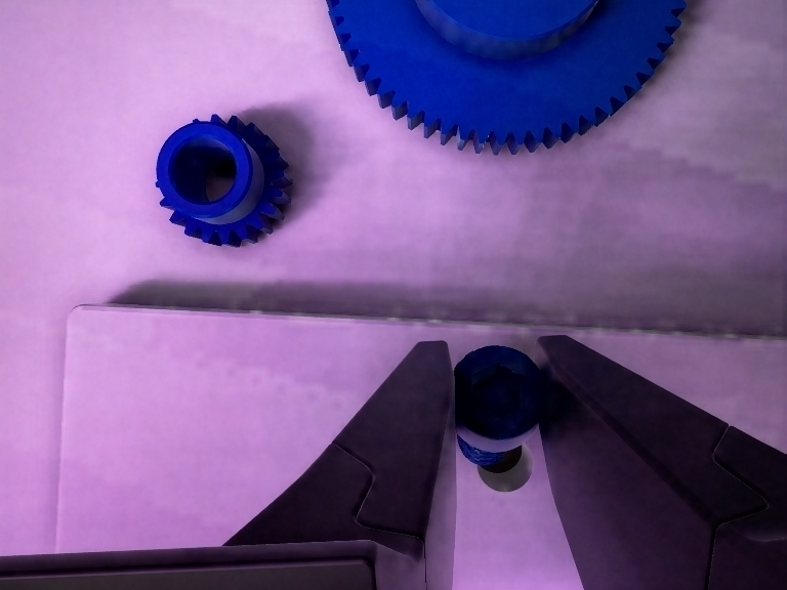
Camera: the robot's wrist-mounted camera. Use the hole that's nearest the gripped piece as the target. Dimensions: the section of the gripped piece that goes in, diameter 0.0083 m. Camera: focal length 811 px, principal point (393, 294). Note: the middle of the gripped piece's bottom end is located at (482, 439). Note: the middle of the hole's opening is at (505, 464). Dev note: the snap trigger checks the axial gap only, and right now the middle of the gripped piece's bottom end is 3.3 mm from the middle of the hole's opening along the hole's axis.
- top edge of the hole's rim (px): (505, 436)
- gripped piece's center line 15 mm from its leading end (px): (489, 415)
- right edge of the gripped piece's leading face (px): (508, 439)
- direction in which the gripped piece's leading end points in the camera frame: [0.04, 0.39, 0.92]
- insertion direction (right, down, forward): [0.03, 0.00, 1.00]
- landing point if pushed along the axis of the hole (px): (481, 436)
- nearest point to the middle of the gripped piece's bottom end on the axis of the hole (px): (507, 468)

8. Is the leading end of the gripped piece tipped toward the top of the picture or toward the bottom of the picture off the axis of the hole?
down

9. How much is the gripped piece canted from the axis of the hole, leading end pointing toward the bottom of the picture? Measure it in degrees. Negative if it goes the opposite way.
23

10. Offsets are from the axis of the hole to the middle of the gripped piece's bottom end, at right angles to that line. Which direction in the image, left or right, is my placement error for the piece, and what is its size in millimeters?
Left, 3.9 mm

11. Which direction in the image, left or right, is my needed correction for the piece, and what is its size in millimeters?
Right, 3.9 mm

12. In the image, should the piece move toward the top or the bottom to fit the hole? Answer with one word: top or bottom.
bottom

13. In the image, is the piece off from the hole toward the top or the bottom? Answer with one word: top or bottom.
top
